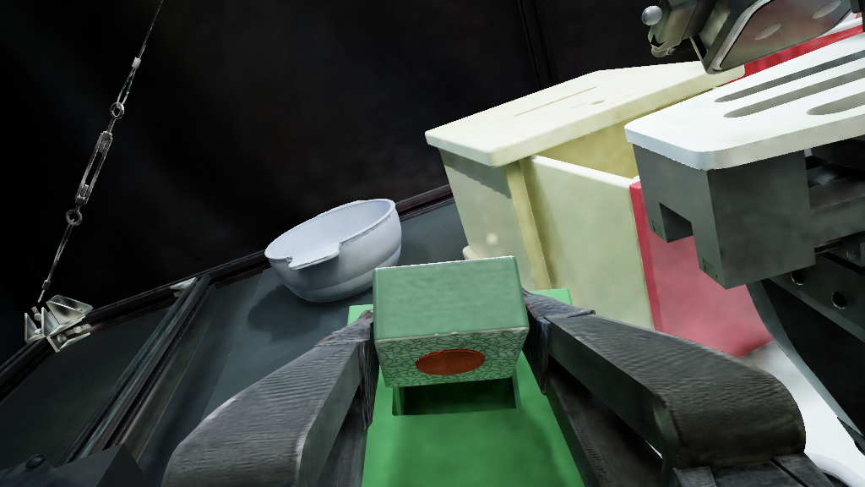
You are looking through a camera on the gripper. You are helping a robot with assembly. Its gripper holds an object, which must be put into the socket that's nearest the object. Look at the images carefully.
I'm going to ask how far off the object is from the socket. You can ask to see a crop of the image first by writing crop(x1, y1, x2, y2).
crop(280, 180, 580, 480)
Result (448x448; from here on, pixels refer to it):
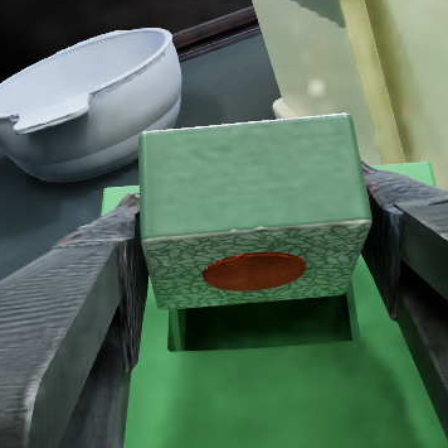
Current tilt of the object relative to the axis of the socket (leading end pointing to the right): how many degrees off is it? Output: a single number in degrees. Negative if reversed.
-4
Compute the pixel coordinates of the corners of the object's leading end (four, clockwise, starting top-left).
[154, 210], [329, 195], [345, 295], [157, 312]
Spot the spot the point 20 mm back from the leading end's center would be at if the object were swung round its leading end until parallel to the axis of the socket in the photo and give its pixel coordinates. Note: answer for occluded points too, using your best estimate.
[237, 195]
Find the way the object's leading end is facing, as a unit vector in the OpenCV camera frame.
[0.02, 0.52, 0.85]
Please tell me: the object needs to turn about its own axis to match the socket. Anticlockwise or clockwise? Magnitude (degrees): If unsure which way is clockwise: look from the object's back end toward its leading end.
3 deg clockwise
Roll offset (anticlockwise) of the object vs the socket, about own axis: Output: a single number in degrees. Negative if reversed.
+3
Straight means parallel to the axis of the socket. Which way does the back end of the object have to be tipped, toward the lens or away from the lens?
Away from the lens
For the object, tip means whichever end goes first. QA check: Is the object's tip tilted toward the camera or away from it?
The tip is tilted 12° away from the camera.
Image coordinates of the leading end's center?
[246, 251]
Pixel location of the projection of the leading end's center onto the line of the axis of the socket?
[256, 272]
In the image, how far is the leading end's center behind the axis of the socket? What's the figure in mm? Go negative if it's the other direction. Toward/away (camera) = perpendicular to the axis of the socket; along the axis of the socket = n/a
+5.1
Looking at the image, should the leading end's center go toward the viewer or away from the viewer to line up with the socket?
toward
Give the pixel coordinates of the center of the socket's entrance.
[260, 295]
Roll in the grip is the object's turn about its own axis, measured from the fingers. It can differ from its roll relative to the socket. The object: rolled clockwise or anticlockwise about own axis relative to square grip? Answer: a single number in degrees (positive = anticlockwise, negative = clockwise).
-1
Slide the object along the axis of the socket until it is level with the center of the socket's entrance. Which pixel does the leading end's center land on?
[250, 274]
